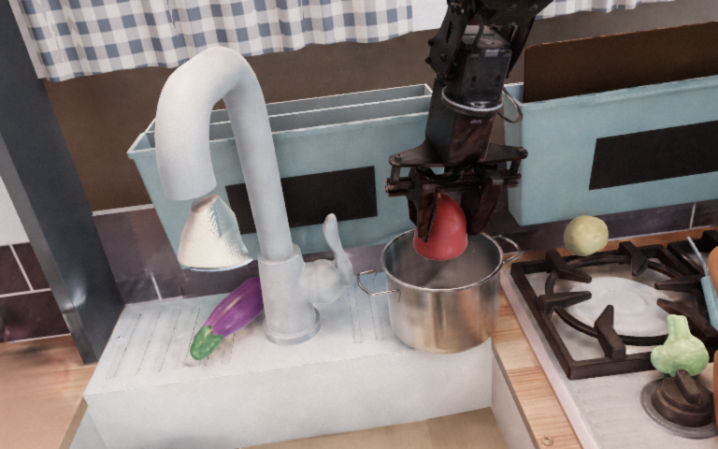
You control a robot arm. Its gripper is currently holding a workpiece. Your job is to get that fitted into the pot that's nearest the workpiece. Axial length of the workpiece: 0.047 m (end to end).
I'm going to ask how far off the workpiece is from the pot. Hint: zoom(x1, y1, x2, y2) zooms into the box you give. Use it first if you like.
zoom(330, 120, 580, 370)
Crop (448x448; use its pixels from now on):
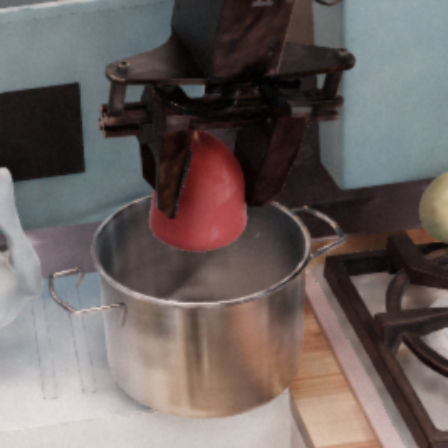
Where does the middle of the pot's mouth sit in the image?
(199, 240)
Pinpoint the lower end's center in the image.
(199, 230)
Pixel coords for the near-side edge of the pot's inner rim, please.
(202, 301)
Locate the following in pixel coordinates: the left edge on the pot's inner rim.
(96, 244)
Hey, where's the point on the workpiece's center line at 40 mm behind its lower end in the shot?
(198, 145)
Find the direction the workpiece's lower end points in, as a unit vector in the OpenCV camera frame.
[0.08, 0.90, 0.43]
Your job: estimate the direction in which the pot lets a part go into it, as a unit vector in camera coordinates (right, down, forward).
[0.10, 0.87, 0.48]
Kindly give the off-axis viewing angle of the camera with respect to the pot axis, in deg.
58°
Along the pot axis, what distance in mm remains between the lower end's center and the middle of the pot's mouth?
3 mm
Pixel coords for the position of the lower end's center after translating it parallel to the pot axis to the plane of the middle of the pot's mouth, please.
(199, 235)
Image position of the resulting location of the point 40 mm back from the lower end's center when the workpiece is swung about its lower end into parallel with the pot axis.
(196, 148)
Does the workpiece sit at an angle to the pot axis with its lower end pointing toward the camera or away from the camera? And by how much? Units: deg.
Toward, 4°
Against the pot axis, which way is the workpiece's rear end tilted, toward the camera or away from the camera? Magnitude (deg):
Away, 4°
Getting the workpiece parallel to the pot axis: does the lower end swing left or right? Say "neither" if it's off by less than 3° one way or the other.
neither
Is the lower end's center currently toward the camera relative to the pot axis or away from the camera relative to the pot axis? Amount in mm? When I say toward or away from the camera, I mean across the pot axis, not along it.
Away, 4 mm
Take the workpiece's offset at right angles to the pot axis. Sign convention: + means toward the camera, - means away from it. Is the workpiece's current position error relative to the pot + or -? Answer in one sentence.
The error is -.
